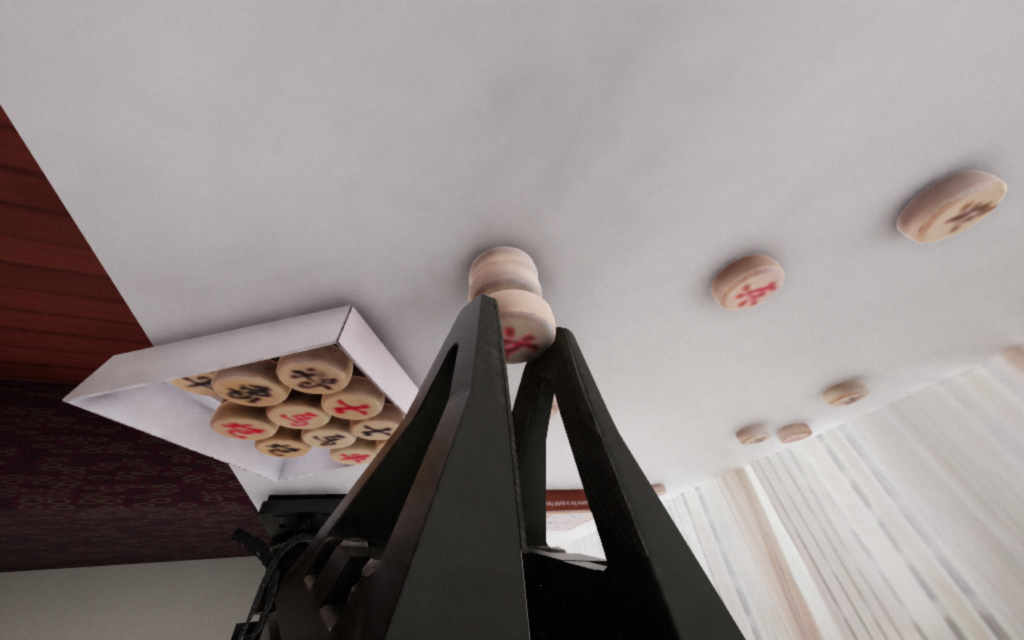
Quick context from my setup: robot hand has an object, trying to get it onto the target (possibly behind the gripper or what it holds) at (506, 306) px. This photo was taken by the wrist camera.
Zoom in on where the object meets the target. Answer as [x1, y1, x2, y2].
[430, 200, 590, 360]
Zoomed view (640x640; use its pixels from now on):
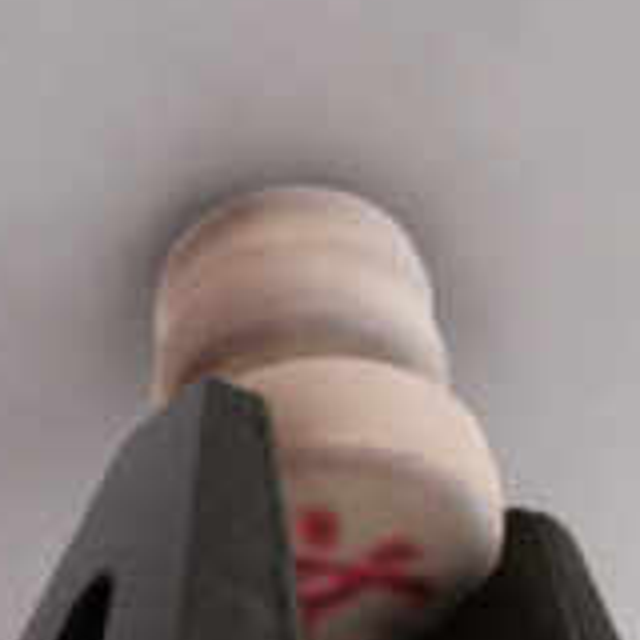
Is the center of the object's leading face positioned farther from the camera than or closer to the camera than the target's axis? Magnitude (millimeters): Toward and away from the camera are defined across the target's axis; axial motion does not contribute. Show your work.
Leading end at (324, 469), target at (306, 425)
Gap along the axis ≈ 11.0 mm
Pushed straight on, it lands at (310, 375)
Its miss has a component of 49.8 px closer to the camera
Scale that way ≈ 8.13 px/mm
Offset = 49.8 / 8.13 = 6.1 mm
Answer: 6.1 mm closer
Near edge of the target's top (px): (290, 317)
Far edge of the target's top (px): (320, 518)
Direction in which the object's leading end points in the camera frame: [-0.06, -0.74, 0.67]
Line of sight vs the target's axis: 46 degrees
